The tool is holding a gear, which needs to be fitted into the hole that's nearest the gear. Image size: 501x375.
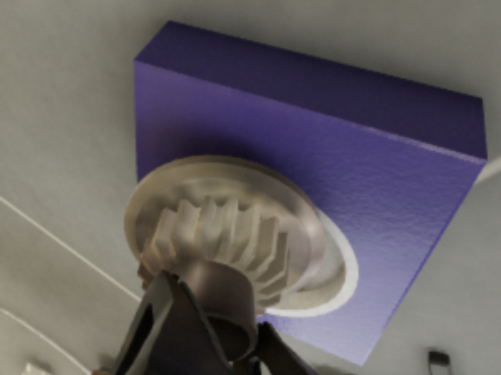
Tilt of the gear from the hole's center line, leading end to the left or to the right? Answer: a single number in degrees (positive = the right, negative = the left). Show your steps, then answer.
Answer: Leading end at (221, 230)
30 mm back along its center line: (213, 296)
If it were straight, that would be at (193, 294)
The difference has a component of 18.8 px to the right
At about 2.89 px/mm, that's 18.8 / 2.89 = 6.5 mm
Its tail end leans asin(6.5 / 30) = 13° that way, so its leading end points to the left
So: -13
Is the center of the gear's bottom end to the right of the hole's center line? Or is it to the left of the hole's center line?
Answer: Left
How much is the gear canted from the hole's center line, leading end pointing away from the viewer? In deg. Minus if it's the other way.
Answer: 6
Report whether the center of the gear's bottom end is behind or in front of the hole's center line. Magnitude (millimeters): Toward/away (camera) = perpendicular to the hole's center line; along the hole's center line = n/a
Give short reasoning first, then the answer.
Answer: Leading end at (221, 230), hole at (251, 250)
Gap along the axis ≈ 13.2 mm
Pushed straight in, it lands at (232, 206)
Its miss has a component of 32.4 px toward the viewer
Scale that way ≈ 1.39 px/mm
Offset = 32.4 / 1.39 = 23.3 mm
So: In front, 23.3 mm
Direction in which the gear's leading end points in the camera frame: [0.19, -0.54, 0.82]
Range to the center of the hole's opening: 23.4 cm
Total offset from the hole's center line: 27.5 mm
